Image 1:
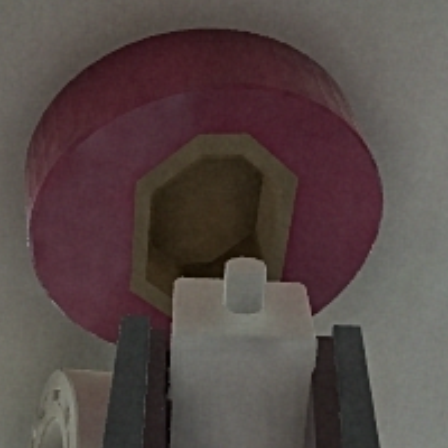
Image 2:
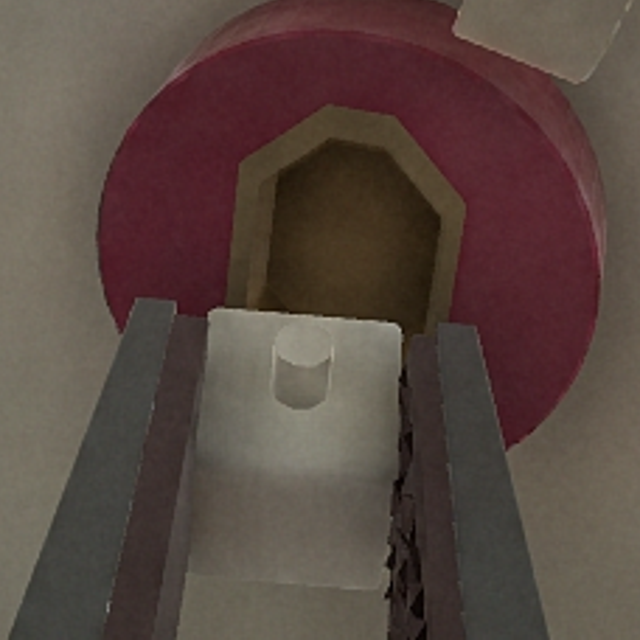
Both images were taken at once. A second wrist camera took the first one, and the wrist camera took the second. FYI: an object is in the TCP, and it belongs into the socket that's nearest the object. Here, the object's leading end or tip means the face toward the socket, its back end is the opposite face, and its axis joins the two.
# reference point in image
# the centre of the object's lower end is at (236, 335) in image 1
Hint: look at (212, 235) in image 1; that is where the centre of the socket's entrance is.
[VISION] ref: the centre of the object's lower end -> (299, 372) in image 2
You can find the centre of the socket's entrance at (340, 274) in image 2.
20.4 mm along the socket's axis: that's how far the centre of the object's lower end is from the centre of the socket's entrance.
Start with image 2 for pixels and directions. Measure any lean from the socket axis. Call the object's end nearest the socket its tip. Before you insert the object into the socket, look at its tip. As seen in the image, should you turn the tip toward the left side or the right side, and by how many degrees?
The right side, 13.9 degrees
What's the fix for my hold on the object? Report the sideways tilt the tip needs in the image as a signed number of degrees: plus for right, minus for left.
13.9°
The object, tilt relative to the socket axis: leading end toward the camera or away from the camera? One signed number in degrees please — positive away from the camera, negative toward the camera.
-16.4
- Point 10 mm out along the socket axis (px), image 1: (224, 282)
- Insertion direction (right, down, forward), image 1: [-0.23, -0.67, 0.71]
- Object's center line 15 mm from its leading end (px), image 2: (289, 509)
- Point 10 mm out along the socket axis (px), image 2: (321, 320)
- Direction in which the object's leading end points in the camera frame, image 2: [0.06, -0.67, 0.74]
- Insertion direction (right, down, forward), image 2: [0.21, -0.38, 0.90]
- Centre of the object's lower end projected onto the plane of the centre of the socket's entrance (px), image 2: (341, 273)
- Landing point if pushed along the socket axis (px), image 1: (211, 236)
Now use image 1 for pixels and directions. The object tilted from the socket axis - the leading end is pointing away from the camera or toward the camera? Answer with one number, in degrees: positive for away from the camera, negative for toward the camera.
20.9
